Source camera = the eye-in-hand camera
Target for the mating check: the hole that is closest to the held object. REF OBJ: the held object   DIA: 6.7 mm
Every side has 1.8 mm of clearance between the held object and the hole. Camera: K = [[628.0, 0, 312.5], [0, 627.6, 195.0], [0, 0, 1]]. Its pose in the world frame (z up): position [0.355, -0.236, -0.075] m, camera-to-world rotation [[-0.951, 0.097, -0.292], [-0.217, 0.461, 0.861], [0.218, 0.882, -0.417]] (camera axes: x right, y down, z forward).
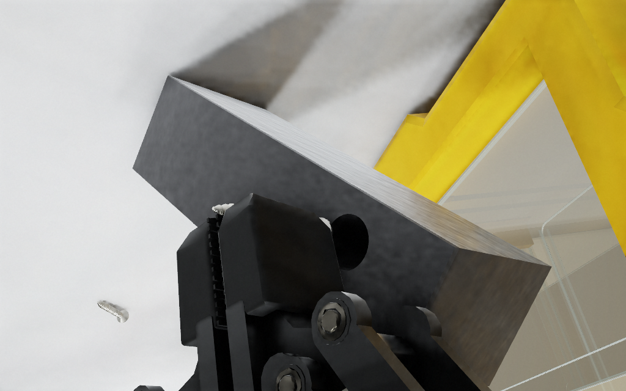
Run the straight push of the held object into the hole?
No. Swing the held object's tail end 3° toward the bottom of the picture, pivoting on its leading end. Shift the held object 0.006 m to the near side. Then slide it straight in.

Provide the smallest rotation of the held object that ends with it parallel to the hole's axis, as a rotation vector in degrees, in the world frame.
[-1, -2, 2]

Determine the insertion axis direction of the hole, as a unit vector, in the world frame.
[-0.84, 0.54, 0.00]

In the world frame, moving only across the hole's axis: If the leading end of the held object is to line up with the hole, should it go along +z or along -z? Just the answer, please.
+z

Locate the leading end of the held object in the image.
(319, 235)

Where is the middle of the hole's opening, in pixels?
(346, 242)

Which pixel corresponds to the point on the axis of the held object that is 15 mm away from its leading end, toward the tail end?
(261, 220)

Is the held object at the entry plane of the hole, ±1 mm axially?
Yes

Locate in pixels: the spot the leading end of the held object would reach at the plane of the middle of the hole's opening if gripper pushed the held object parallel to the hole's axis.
(320, 235)
